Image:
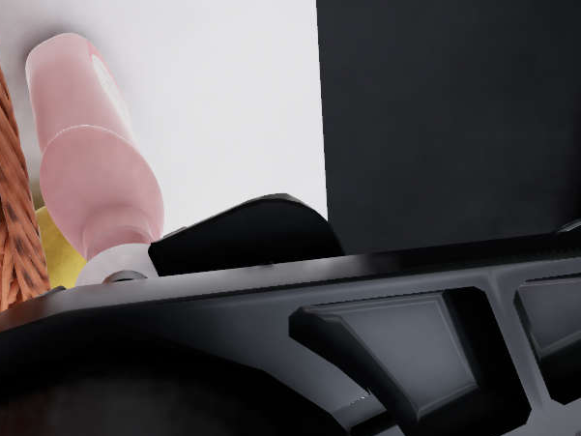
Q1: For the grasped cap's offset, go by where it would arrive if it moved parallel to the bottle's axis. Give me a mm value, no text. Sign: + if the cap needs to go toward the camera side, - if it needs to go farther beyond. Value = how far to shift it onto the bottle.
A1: -1
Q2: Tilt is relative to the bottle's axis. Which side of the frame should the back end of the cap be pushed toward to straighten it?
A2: Right
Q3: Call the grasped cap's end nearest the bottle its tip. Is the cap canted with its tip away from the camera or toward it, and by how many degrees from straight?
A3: Tip away from the camera, 4°
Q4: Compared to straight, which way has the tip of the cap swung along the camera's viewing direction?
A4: Away from the camera
